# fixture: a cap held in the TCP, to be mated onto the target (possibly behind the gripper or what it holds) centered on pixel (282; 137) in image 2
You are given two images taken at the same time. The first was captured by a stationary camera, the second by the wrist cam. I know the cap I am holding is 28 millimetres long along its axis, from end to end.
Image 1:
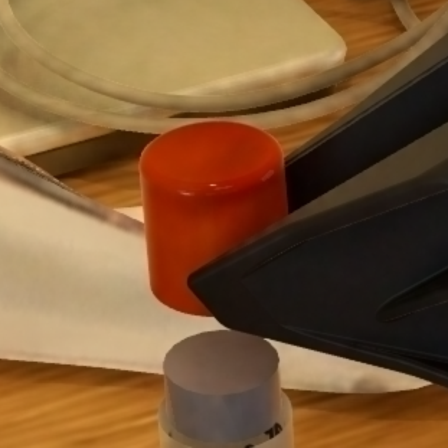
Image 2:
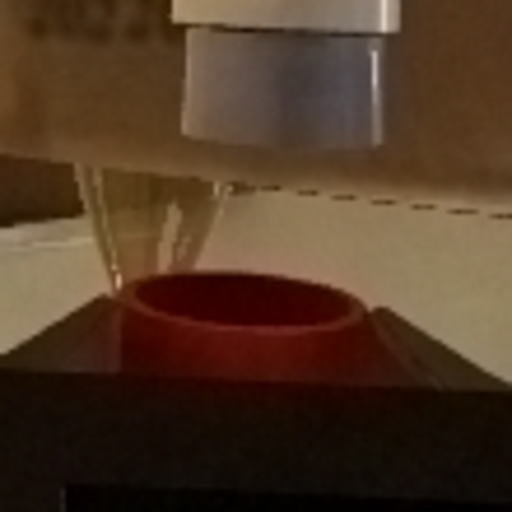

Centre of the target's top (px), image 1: [221, 361]
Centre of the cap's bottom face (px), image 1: [221, 279]
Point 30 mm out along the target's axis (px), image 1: [213, 225]
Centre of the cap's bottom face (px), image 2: [243, 298]
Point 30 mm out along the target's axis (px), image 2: [272, 451]
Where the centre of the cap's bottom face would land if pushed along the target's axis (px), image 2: [249, 135]
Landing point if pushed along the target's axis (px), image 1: [225, 351]
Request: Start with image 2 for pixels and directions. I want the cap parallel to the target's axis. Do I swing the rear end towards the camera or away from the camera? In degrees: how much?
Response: Towards, 1°
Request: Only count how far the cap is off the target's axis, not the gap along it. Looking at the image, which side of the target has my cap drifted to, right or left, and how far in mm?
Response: Left, 3.6 mm
